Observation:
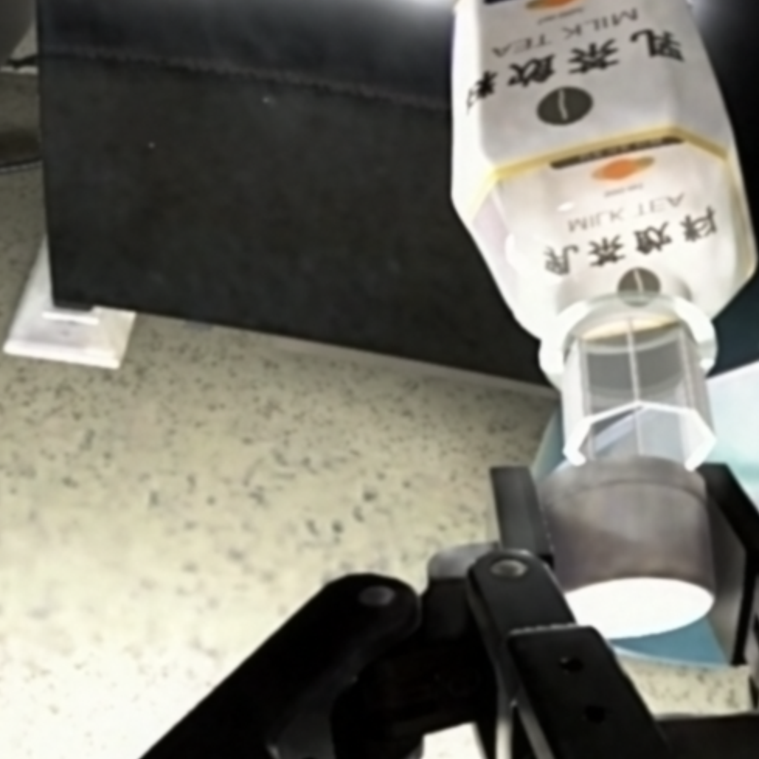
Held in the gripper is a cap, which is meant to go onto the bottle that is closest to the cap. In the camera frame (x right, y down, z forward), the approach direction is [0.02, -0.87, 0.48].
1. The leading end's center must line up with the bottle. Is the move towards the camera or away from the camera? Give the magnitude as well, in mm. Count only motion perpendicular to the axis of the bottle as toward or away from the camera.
Towards, 5.4 mm
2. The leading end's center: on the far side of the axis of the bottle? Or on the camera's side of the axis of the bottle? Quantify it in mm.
Far side, 5.4 mm
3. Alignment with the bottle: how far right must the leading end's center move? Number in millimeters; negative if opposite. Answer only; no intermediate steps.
5.1
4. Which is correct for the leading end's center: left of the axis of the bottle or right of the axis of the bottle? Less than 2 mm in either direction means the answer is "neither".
Left
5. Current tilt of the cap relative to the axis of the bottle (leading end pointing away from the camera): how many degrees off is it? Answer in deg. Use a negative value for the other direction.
-7
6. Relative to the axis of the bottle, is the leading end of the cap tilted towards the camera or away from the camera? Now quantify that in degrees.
Towards, 7°
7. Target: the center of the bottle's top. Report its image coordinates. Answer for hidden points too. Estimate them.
(640, 446)
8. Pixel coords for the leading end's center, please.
(616, 493)
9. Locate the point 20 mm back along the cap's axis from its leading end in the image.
(625, 600)
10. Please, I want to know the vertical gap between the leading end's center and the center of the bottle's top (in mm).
6.1 mm
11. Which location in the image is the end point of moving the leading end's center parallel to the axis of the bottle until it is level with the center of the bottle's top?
(614, 465)
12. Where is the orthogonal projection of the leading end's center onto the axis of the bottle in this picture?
(643, 475)
